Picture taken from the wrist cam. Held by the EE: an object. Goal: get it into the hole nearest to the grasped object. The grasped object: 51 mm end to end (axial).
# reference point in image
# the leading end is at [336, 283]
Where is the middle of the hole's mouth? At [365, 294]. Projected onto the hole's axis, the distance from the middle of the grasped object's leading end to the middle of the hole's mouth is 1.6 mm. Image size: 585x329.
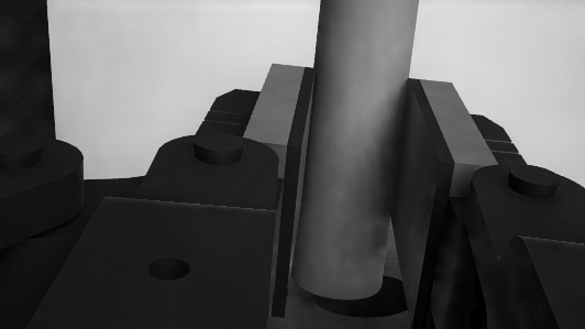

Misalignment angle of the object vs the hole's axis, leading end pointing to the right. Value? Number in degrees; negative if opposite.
-7
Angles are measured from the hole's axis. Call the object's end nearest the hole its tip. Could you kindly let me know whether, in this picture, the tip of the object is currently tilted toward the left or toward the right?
The tip is tilted toward the left.
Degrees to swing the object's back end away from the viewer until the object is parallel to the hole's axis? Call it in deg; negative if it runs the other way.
1
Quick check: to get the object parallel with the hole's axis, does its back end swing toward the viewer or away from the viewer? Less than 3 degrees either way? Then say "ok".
ok
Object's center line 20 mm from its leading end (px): [349, 167]
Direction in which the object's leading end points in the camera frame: [-0.11, 0.97, 0.20]
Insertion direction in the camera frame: [0.01, 0.98, 0.19]
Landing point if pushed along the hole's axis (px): [336, 292]
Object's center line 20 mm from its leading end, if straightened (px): [335, 166]
